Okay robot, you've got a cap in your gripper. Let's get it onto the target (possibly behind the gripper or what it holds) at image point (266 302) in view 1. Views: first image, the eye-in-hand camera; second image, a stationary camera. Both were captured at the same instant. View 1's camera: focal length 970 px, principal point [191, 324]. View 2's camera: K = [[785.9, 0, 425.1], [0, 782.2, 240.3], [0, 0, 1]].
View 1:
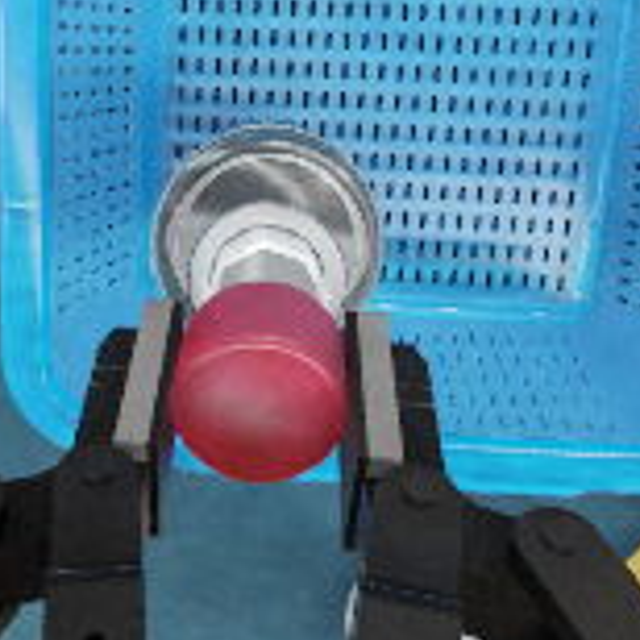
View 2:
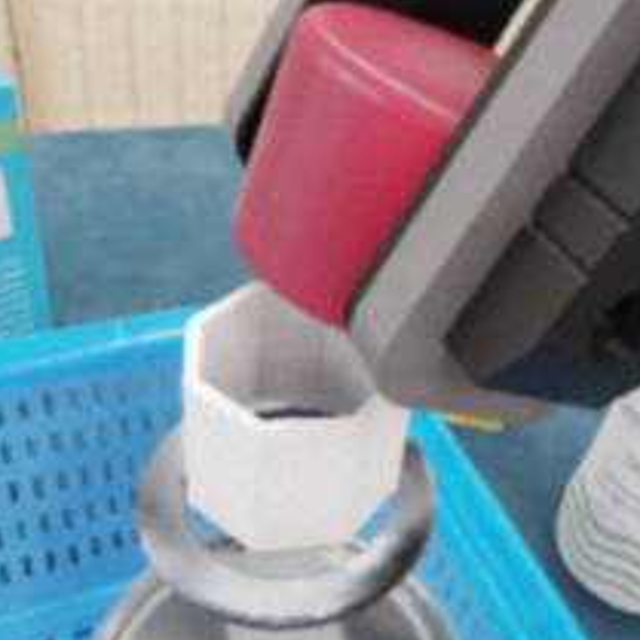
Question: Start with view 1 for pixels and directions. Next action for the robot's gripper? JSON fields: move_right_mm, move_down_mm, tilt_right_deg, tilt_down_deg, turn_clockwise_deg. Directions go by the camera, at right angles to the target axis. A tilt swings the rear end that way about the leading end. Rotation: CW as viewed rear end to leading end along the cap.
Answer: {"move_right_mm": 0.6, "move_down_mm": -7.5, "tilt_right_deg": 2, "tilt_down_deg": -15, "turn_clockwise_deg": 0}

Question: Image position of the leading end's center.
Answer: [262, 353]

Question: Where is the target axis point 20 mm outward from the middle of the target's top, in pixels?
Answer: [266, 326]

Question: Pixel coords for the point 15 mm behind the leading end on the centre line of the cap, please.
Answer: [259, 396]

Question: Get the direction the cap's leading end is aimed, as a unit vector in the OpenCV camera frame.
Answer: [0.10, -0.47, 0.88]

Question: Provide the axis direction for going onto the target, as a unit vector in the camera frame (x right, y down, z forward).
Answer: [0.08, -0.22, 0.97]

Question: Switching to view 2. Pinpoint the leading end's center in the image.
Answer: [378, 258]

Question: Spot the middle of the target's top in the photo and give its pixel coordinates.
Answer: [300, 347]

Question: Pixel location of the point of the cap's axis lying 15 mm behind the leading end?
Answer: [435, 124]

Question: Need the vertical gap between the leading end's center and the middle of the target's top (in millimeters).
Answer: 9.9

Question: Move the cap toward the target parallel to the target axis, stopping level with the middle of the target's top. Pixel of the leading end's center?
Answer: [368, 334]

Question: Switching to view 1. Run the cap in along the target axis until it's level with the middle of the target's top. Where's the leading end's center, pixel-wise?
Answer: [263, 340]
